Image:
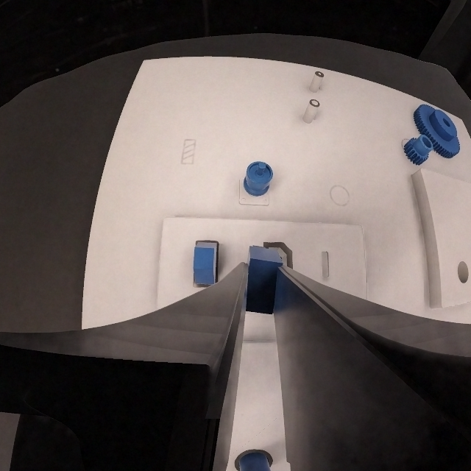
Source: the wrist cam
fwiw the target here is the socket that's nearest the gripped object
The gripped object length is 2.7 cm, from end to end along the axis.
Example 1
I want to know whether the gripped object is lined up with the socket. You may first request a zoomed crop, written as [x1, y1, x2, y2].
[200, 190, 320, 310]
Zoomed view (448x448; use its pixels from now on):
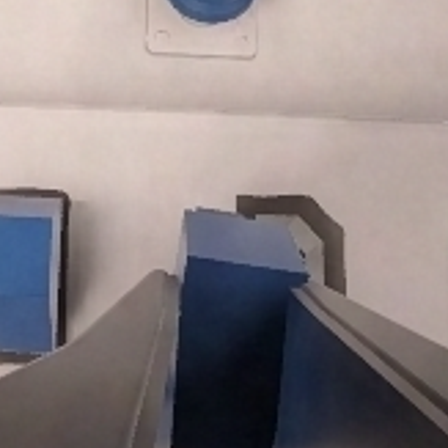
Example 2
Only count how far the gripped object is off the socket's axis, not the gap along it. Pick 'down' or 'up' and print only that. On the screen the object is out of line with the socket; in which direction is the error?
down
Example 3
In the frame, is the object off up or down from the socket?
down
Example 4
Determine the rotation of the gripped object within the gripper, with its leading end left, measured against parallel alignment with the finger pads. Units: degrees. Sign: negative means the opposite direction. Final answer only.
0
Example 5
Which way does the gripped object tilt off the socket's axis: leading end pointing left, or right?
Right
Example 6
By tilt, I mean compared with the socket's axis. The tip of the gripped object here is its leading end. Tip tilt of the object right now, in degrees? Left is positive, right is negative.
-5°
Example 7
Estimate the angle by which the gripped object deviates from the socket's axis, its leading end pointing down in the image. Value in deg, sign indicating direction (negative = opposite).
-28
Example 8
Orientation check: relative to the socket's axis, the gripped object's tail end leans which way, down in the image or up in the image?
Down
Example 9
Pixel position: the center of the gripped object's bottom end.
[216, 275]
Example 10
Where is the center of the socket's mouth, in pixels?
[290, 278]
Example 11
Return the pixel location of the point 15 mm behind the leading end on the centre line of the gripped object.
[223, 321]
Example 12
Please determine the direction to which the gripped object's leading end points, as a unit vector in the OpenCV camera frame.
[0.04, -0.22, 0.97]
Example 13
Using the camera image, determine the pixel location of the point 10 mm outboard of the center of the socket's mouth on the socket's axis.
[307, 267]
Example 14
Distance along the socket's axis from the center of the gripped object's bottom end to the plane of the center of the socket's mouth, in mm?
12.6 mm
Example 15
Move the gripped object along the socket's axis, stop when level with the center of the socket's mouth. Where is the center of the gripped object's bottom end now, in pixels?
[203, 288]
